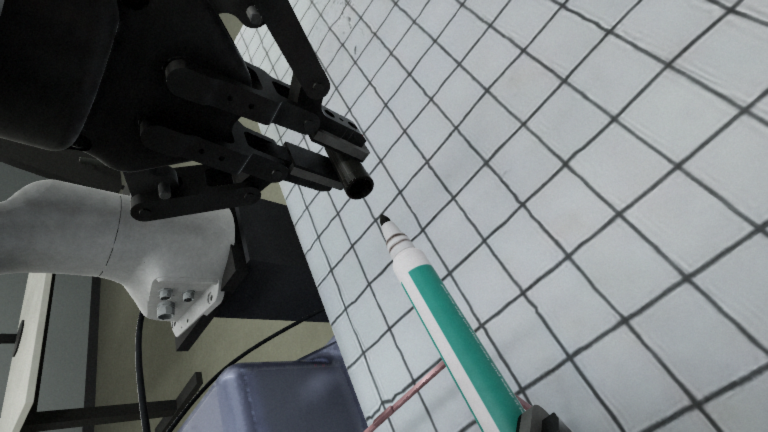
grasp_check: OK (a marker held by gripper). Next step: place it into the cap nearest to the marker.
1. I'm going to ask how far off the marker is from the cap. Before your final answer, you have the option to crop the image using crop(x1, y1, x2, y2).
crop(320, 150, 430, 260)
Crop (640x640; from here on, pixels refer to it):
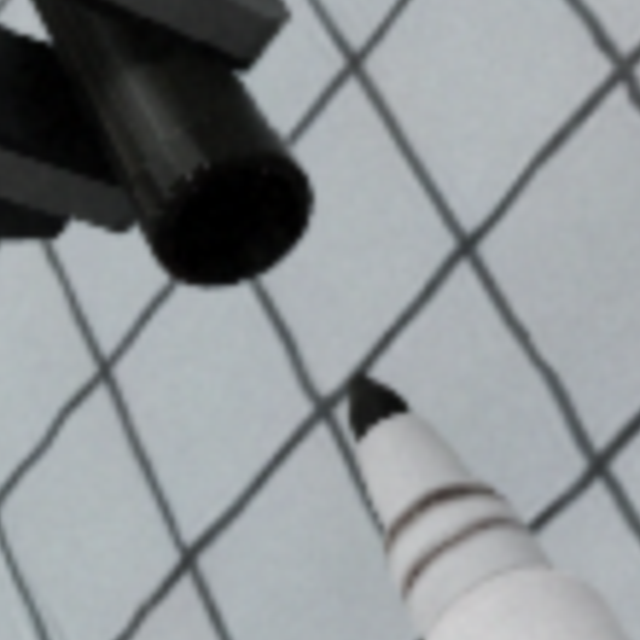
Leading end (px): (355, 378)
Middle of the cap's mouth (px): (235, 224)
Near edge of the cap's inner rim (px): (210, 181)
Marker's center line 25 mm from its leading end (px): (478, 586)
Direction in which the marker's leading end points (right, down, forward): [-0.40, -0.67, 0.62]
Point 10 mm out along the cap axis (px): (275, 293)
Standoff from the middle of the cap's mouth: 21.7 mm
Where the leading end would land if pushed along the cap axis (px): (264, 224)
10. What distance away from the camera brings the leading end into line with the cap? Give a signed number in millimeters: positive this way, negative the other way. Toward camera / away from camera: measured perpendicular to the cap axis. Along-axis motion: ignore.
-1.9
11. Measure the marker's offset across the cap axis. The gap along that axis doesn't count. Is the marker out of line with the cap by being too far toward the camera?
No
